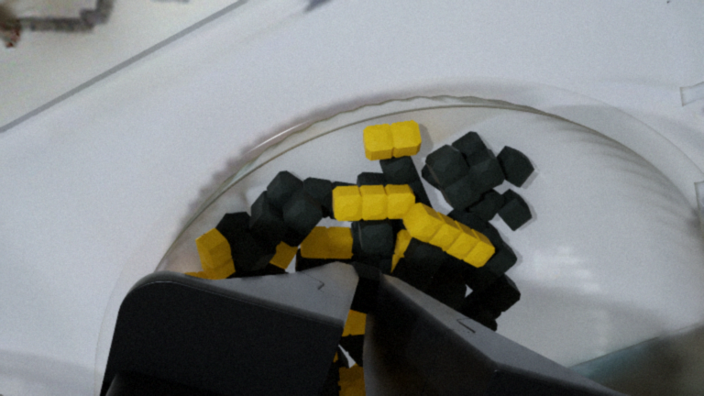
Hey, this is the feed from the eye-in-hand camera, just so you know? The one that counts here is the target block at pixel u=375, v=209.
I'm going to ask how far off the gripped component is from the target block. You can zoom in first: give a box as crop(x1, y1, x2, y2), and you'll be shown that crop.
crop(210, 130, 440, 360)
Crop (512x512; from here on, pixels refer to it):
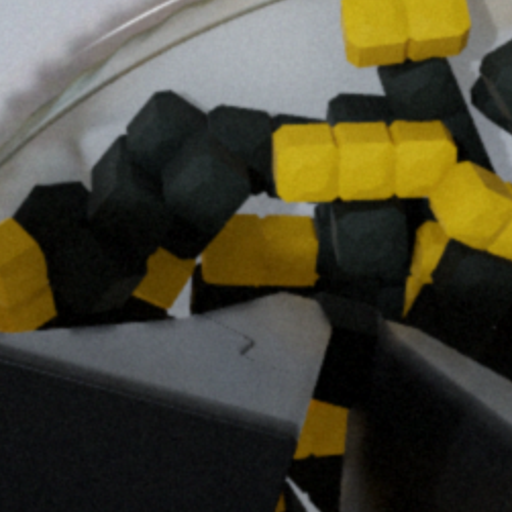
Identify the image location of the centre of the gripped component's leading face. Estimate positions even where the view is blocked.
[336, 335]
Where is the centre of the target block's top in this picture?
[367, 175]
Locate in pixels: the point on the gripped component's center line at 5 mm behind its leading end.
[336, 358]
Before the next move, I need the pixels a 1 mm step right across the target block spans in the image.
8.5
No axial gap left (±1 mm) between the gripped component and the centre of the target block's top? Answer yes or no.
no
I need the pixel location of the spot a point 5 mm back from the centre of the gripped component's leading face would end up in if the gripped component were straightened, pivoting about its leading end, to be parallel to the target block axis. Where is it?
[342, 362]
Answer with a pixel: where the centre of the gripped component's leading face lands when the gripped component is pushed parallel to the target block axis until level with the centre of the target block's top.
[300, 176]
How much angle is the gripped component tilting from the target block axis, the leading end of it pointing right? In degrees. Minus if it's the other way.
6
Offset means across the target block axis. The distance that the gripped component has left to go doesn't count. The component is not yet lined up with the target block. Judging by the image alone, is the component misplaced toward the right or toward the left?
Toward the left
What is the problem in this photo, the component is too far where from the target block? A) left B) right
A
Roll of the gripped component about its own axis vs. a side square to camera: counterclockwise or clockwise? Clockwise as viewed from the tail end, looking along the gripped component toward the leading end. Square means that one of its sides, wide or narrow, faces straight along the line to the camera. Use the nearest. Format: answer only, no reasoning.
clockwise
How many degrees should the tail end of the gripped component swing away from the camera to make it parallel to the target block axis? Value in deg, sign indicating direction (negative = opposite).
7
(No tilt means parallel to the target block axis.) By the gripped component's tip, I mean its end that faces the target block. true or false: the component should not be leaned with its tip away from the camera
true
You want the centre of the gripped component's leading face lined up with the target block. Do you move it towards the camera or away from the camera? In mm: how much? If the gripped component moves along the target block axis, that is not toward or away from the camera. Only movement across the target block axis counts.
2.1 mm away
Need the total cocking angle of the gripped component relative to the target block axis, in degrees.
9
